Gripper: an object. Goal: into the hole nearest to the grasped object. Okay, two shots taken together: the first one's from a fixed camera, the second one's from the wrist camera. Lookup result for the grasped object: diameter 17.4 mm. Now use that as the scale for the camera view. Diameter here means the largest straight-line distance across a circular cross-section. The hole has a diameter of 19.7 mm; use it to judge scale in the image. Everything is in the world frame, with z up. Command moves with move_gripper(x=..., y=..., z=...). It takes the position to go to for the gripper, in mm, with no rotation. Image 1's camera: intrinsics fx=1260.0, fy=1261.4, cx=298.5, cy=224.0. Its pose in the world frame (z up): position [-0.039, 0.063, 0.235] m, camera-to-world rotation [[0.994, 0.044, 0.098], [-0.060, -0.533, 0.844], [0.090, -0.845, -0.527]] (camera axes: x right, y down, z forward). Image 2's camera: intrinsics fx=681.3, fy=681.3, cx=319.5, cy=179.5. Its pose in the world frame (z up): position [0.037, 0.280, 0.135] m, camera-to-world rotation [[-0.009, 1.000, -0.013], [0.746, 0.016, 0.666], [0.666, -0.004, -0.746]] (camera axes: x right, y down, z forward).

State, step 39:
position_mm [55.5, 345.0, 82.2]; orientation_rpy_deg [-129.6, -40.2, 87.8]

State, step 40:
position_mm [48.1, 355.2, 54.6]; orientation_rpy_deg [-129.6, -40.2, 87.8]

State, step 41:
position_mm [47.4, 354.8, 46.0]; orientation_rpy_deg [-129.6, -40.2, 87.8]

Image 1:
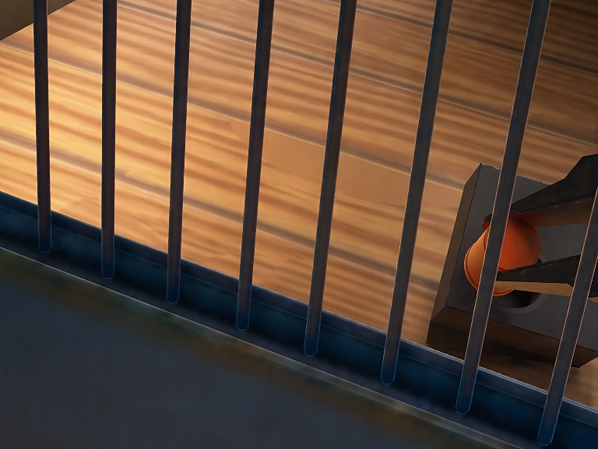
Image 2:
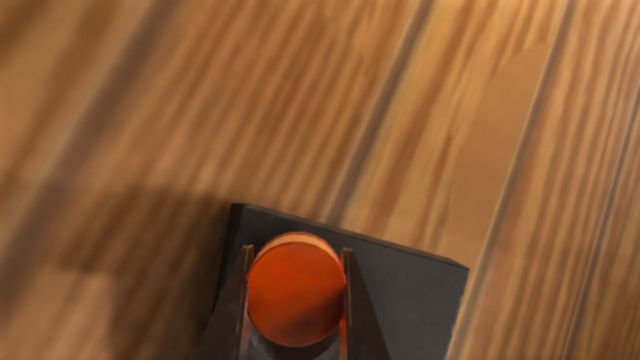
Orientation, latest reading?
[-129.6, -40.2, 87.8]
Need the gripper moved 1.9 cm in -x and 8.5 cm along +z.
move_gripper(x=28.4, y=354.8, z=131.0)
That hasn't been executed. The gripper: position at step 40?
[48.1, 355.2, 54.6]
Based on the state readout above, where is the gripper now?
[47.4, 354.8, 46.0]
